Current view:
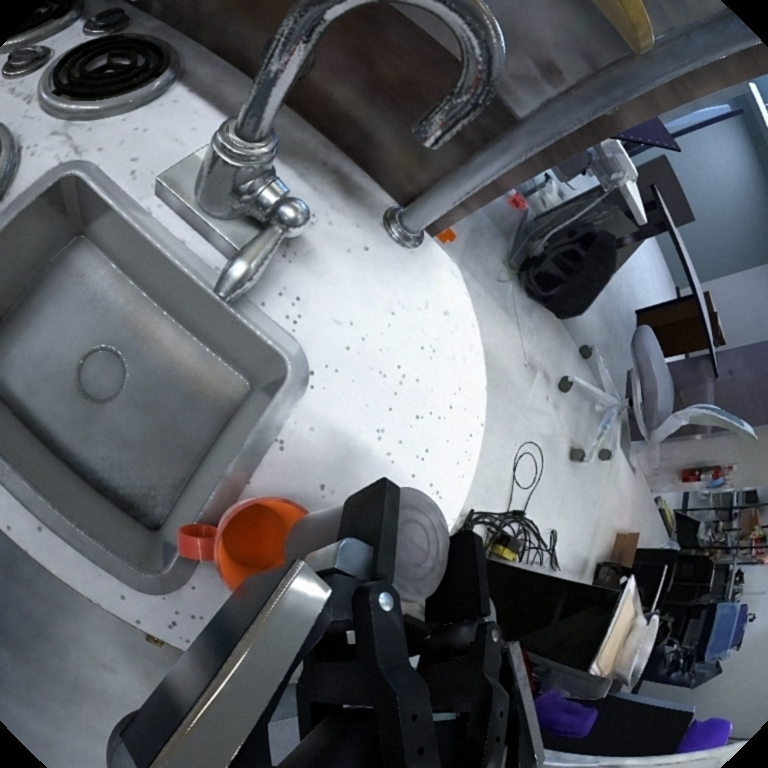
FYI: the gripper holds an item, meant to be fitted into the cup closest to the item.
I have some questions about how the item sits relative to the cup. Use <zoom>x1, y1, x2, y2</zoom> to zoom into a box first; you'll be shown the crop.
<zoom>180, 410, 460, 690</zoom>
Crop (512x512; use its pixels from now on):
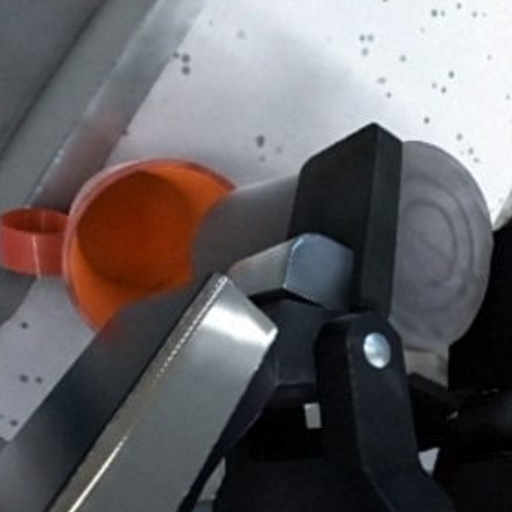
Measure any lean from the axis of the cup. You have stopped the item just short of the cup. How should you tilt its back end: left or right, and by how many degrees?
Left, 10°
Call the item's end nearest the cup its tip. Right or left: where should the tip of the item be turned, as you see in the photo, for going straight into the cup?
right
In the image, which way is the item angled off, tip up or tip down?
Tip down
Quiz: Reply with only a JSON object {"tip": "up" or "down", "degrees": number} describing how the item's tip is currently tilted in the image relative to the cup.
{"tip": "down", "degrees": 16}
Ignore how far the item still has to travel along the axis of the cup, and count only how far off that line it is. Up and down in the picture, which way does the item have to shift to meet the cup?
Down
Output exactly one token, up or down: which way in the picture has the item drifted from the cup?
up
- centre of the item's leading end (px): (261, 264)
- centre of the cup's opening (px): (168, 263)
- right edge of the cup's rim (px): (259, 254)
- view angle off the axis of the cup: 22°
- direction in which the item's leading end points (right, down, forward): [-0.67, 0.41, 0.62]
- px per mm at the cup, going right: 3.5
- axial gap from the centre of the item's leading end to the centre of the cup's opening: 1.38 cm
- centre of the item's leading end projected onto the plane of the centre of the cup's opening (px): (241, 252)
